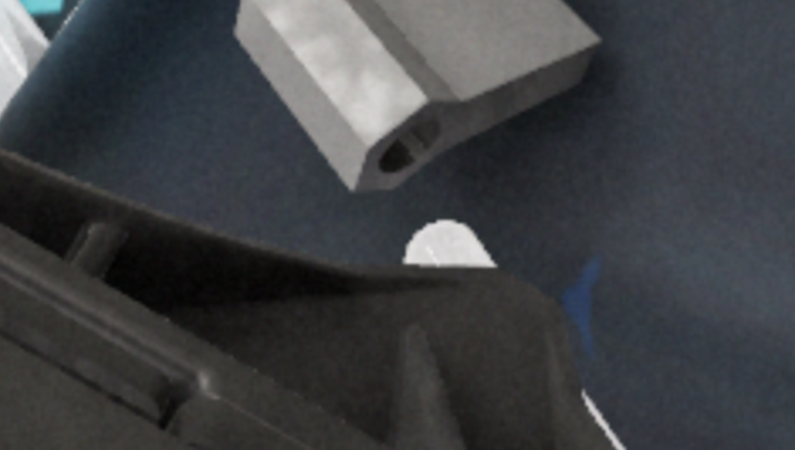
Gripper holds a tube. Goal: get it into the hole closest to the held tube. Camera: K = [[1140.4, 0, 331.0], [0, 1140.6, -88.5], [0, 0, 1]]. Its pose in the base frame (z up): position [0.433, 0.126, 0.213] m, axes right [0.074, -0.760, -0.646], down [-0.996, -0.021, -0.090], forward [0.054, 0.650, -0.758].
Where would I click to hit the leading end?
x=427, y=234

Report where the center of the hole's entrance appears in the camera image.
x=410, y=146

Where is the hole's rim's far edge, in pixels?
x=418, y=158

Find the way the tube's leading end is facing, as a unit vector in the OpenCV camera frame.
[-0.42, -0.52, 0.75]

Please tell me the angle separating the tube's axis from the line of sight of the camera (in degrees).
57°

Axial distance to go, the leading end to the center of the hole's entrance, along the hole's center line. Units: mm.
14 mm

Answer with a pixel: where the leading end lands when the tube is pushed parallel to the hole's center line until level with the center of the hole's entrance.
x=378, y=171

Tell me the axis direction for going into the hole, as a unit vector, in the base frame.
[0.61, 0.79, 0.00]

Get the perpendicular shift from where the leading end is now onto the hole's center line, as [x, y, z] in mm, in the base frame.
[4.4, -3.4, -3.8]

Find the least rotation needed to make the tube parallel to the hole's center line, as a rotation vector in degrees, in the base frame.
[12, -9, -5]

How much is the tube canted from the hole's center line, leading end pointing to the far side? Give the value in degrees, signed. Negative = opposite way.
15

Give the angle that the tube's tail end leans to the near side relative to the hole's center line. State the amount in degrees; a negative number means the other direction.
15

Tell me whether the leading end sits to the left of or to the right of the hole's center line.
left

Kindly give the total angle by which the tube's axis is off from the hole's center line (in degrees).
16°
